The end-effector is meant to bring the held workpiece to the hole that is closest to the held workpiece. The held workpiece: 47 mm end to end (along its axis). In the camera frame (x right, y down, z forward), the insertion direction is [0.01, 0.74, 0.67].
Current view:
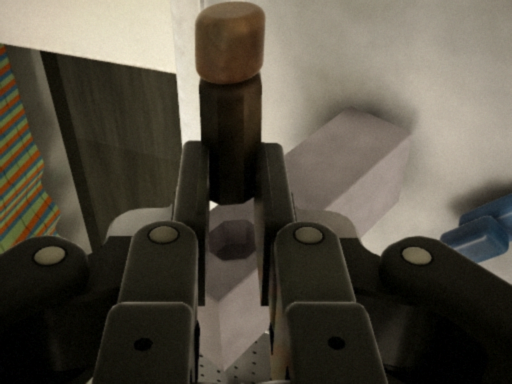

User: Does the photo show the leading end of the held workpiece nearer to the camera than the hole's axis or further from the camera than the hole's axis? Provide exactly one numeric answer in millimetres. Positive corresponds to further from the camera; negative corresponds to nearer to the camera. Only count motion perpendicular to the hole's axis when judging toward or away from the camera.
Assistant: -2
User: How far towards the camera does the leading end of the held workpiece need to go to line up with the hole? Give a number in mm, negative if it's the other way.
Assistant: -2
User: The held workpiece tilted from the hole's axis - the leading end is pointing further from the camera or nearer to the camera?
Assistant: Nearer
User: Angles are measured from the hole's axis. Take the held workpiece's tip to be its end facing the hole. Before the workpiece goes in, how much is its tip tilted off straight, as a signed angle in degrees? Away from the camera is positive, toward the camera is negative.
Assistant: -10°
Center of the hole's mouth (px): [234, 239]
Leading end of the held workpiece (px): [232, 193]
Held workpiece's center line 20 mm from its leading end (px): [229, 123]
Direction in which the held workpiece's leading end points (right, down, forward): [0.01, 0.84, 0.54]
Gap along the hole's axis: 19 mm
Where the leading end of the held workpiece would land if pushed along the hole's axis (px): [234, 245]
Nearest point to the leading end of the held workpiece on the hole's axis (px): [231, 187]
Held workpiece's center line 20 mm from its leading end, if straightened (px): [229, 130]
